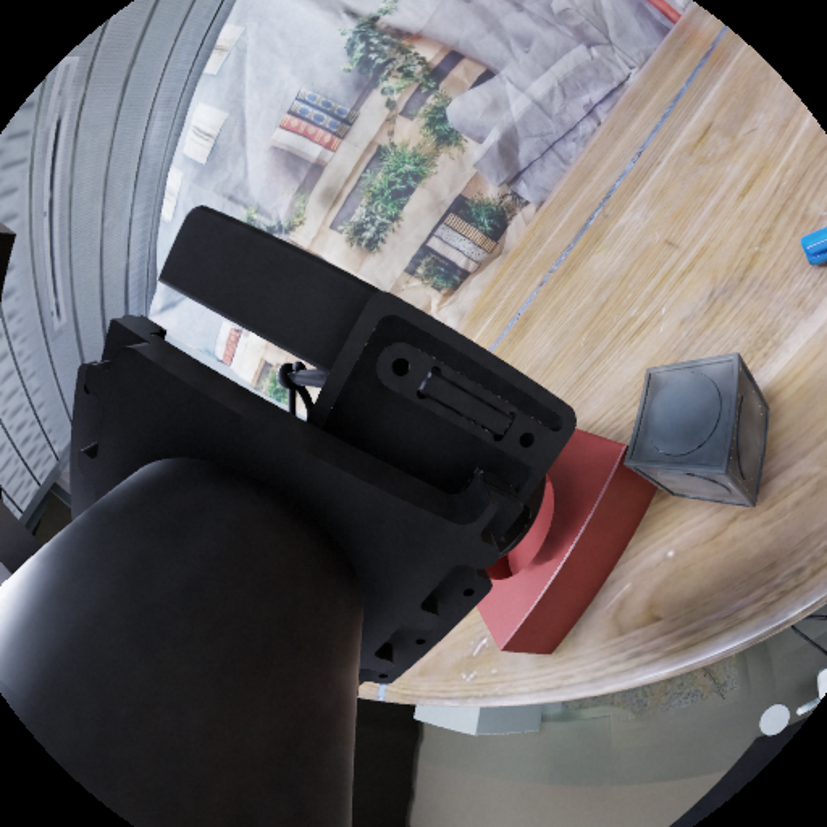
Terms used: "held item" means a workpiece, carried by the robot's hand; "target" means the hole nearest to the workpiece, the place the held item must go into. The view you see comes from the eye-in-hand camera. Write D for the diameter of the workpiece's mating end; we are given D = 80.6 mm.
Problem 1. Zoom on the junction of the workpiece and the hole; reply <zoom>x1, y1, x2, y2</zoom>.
<zoom>150, 260, 630, 740</zoom>
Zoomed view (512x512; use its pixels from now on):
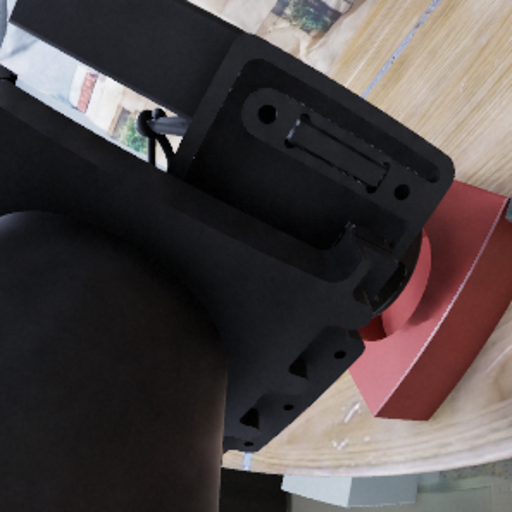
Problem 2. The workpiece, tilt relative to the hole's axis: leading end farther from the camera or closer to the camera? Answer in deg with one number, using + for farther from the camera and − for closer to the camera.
4
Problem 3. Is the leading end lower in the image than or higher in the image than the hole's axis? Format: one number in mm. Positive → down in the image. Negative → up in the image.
-10.6
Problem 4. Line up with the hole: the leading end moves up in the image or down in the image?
down
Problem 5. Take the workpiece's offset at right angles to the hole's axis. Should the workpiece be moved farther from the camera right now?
Yes
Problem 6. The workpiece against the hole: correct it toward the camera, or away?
away
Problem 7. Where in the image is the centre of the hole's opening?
(383, 277)
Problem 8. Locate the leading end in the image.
(371, 254)
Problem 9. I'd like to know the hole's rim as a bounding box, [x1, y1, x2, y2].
[345, 217, 430, 341]
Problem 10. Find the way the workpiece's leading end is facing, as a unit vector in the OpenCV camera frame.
[0.85, 0.43, 0.30]
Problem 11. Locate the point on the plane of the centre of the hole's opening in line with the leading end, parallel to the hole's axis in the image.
(410, 269)
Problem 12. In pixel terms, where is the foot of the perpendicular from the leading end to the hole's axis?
(346, 263)
